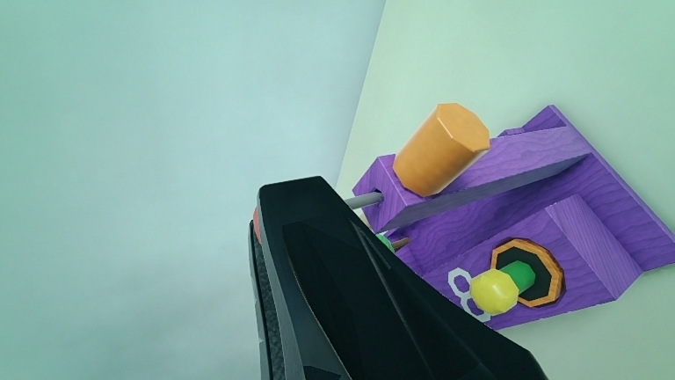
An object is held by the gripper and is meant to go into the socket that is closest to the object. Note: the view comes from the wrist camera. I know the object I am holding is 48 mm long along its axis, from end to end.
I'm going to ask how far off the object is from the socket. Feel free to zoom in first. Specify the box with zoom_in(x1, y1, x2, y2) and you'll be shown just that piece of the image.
zoom_in(320, 140, 420, 240)
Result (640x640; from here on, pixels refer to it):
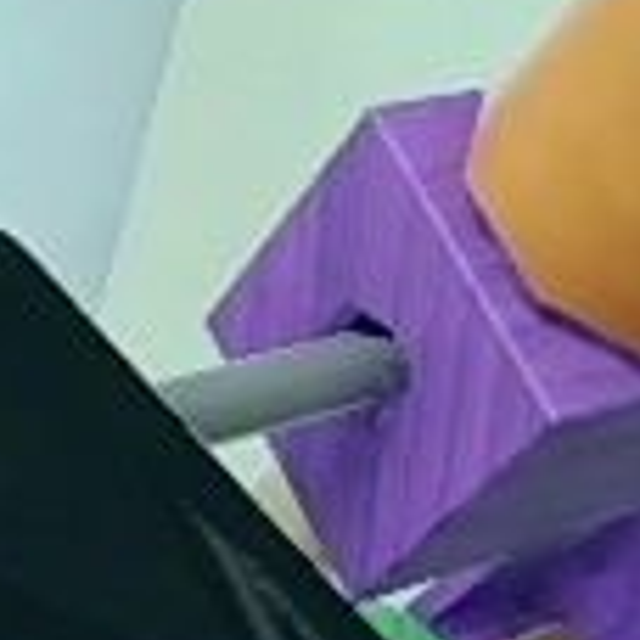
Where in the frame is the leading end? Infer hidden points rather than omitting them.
[397, 358]
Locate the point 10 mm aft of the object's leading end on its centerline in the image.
[264, 393]
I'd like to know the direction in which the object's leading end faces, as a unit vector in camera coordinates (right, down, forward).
[0.83, -0.19, 0.53]
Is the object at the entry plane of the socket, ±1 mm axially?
yes
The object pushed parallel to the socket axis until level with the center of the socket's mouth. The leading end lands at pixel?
[404, 356]
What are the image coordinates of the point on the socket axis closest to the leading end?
[352, 368]
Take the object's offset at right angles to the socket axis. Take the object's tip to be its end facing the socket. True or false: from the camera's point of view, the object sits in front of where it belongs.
True
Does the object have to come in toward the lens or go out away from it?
out
